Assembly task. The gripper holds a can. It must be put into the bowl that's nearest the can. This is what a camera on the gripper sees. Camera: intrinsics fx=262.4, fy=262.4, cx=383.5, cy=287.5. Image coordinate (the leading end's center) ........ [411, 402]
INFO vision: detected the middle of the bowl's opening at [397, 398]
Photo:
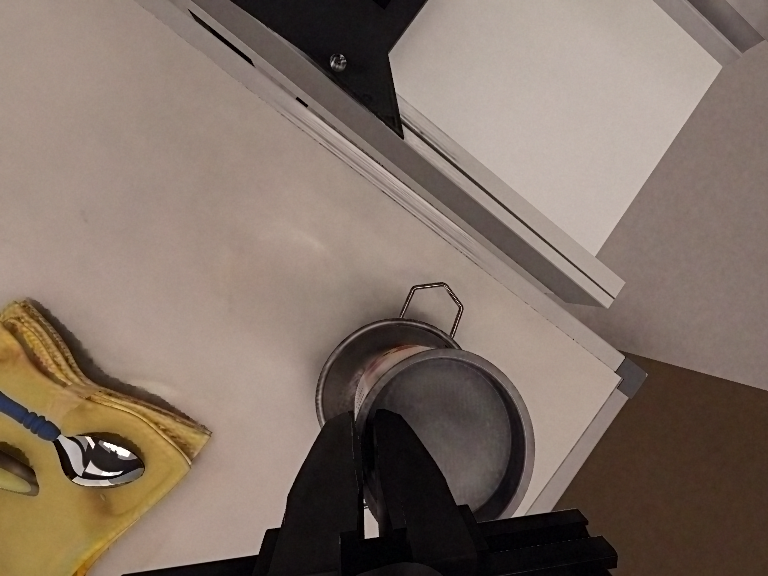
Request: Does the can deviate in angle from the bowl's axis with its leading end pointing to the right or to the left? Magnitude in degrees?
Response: 6° left

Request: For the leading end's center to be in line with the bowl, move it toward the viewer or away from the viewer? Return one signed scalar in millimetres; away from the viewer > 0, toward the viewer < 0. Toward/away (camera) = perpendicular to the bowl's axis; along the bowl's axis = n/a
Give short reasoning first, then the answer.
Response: Leading end at [411, 402], bowl at [397, 398]
Gap along the axis ≈ 13.3 mm
Pushed straight in, it lands at [407, 392]
Its miss has a component of 2.4 px toward the viewer
Scale that way ≈ 1.6 px/mm
Offset = 2.4 / 1.6 = 1.5 mm
=> 1.5

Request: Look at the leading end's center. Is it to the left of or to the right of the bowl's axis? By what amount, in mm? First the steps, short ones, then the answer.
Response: Leading end at [411, 402], bowl at [397, 398]
Gap along the axis ≈ 13.3 mm
Pushed straight in, it lands at [407, 392]
Its miss has a component of 11.3 px to the right
Scale that way ≈ 1.64 px/mm
Offset = 11.3 / 1.64 = 6.9 mm
=> 6.9 mm right

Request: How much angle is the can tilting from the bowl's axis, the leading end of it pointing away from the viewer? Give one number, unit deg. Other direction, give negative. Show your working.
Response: Leading end at [411, 402]
50 mm back along its center line: [441, 438]
If it were straight, that would be at [436, 465]
The difference has a component of 21.5 px toward the viewer
At about 2.58 px/mm, that's 21.5 / 2.58 = 8.3 mm
Its rear end leans asin(8.3 / 50) = 10° that way, so its leading end points away from the viewer
=> 10

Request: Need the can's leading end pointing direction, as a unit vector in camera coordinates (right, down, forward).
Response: [-0.12, 0.16, 0.98]
